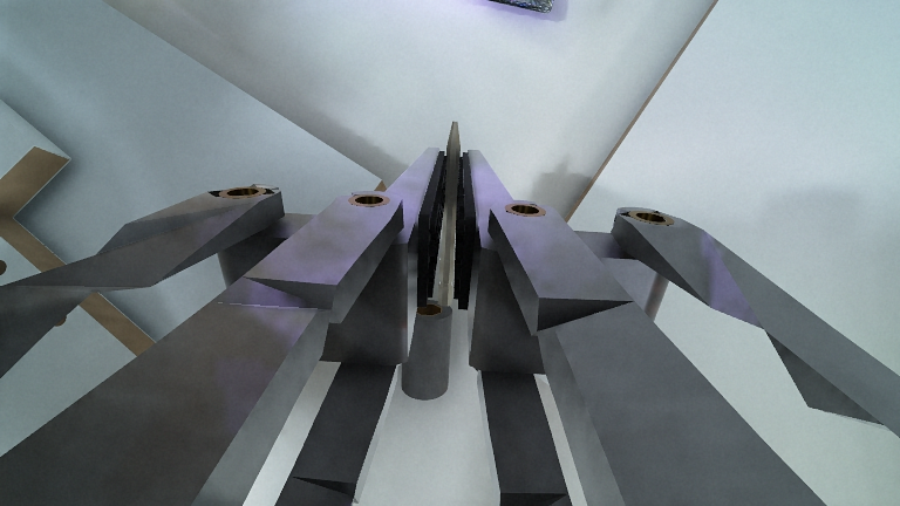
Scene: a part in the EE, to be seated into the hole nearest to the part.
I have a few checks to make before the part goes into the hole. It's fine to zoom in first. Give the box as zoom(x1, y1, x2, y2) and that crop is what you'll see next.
zoom(390, 240, 510, 360)
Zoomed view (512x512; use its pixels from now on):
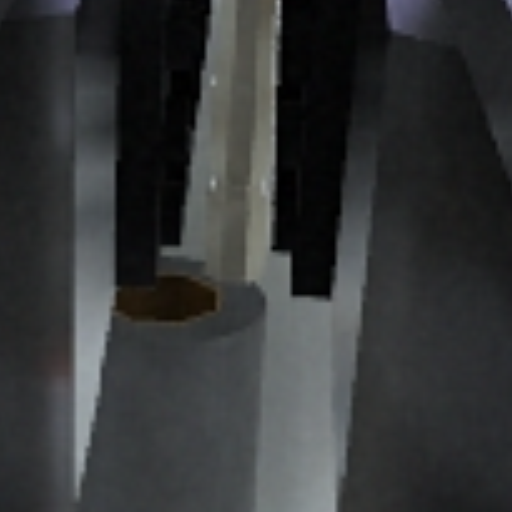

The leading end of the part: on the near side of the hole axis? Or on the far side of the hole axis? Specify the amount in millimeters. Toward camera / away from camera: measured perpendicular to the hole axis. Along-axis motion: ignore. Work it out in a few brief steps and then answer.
Leading end at (233, 269), hole at (161, 297)
Gap along the axis ≈ 4.5 mm
Pushed straight in, it lands at (231, 311)
Its miss has a component of 11.5 px to the near side
Scale that way ≈ 4.14 px/mm
Offset = 11.5 / 4.14 = 2.8 mm
Final answer: near side, 2.8 mm

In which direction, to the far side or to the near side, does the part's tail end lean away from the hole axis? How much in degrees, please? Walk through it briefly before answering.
If it were straight, the part would be seen about 67° from end-on
It's seen about 63° from end-on
Its tail end leans 67 - 63 = 4° to the near side, so its leading end points to the far side
Final answer: near side, 4 degrees
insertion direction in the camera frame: [-0.05, 0.97, 0.26]
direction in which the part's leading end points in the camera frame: [-0.06, 0.95, 0.32]
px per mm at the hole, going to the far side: 4.1
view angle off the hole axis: 66 degrees
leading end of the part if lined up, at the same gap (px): (162, 255)
